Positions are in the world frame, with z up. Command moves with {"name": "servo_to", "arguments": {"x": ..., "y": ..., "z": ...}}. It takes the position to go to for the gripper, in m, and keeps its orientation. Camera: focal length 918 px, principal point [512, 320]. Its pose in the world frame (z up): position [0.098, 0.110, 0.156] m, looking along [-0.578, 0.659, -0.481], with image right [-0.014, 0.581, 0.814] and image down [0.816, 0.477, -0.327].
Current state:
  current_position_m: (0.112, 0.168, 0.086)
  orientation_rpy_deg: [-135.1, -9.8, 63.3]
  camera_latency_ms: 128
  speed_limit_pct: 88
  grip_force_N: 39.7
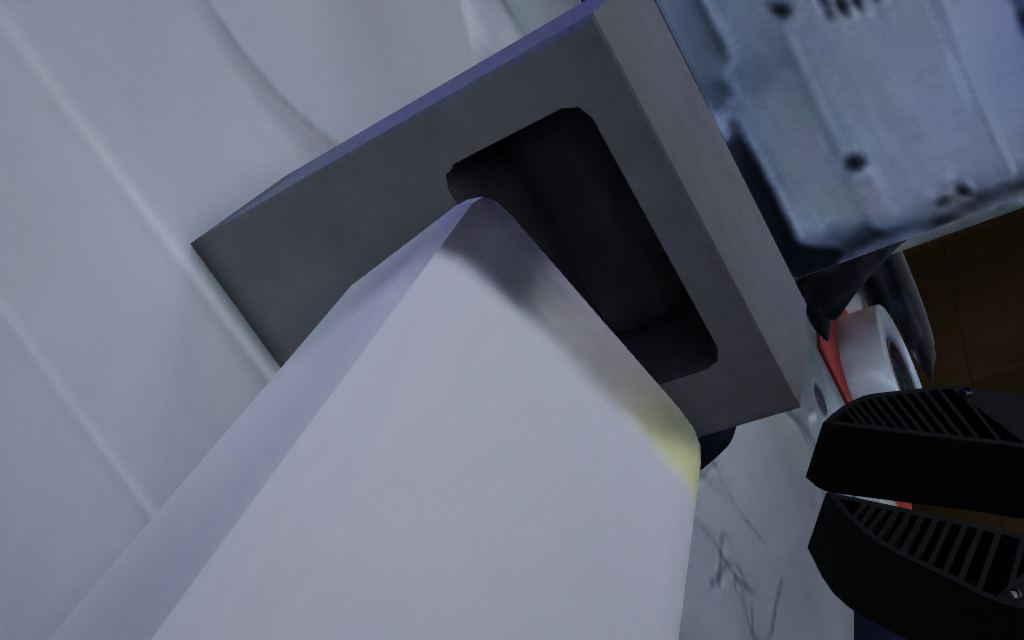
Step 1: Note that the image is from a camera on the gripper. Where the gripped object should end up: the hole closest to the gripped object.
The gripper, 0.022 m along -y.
{"name": "servo_to", "arguments": {"x": 0.112, "y": 0.146, "z": 0.086}}
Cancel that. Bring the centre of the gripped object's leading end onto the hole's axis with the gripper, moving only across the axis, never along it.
{"name": "servo_to", "arguments": {"x": 0.112, "y": 0.168, "z": 0.086}}
